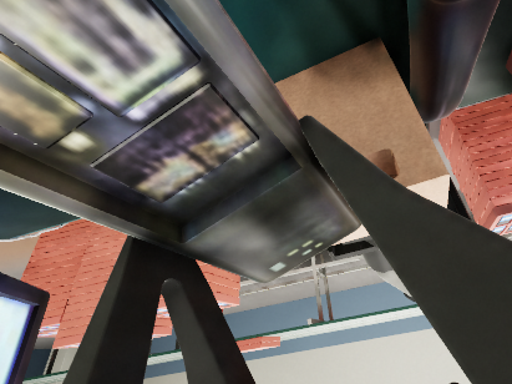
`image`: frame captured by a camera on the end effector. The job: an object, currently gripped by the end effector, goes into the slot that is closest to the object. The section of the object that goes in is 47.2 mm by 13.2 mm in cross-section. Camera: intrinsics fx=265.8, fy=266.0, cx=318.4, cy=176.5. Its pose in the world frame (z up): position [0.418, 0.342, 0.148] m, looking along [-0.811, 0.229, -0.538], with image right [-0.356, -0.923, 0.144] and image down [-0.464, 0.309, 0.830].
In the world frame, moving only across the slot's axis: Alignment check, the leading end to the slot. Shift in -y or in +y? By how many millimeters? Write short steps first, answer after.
Move right ≈ 13.2 mm, along [0.00, -0.99, 0.15]
Move down in the image ≈ -29.3 mm, along [0.00, 0.15, 0.99]
y: 13.2 × -0.99 + -29.3 × 0.15 = -17.5 mm
Final answer: 17.5 mm -y
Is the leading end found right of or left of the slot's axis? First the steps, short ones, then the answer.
Leading end at (310, 244), slot at (341, 178)
Gap along the axis ≈ 3.9 mm
Pushed straight in, it lands at (313, 246)
Its miss has a component of 29.2 px left
Scale that way ≈ 2.21 px/mm
Offset = 29.2 / 2.21 = 13.2 mm
Final answer: Left
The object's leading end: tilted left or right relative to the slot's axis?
Right
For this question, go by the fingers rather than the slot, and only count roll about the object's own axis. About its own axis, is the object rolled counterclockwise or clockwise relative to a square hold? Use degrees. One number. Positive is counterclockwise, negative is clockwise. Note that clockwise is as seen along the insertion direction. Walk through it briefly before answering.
Across its leading end, its midline runs from (264, 271) to (357, 215)
Square in the fingers, that would run from (264, 271) to (357, 215)
So it's rolled about 0°
Final answer: 0
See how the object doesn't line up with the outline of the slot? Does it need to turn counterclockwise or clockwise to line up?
clockwise
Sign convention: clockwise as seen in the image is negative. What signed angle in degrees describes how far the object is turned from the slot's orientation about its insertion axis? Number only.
16
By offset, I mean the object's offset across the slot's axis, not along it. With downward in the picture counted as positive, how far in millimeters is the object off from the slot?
+29.3 mm
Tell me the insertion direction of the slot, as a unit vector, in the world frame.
[-1.00, 0.00, 0.00]
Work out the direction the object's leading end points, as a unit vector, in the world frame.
[-1.00, -0.03, 0.07]
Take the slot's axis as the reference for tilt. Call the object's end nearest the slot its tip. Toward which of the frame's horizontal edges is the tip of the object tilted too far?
Toward the bottom edge
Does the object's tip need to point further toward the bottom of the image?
No
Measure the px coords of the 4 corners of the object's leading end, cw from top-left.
(261, 258), (350, 203), (364, 227), (268, 285)
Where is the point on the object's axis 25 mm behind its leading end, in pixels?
(278, 219)
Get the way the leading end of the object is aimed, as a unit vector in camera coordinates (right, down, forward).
[0.39, 0.51, 0.76]
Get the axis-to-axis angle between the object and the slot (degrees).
4
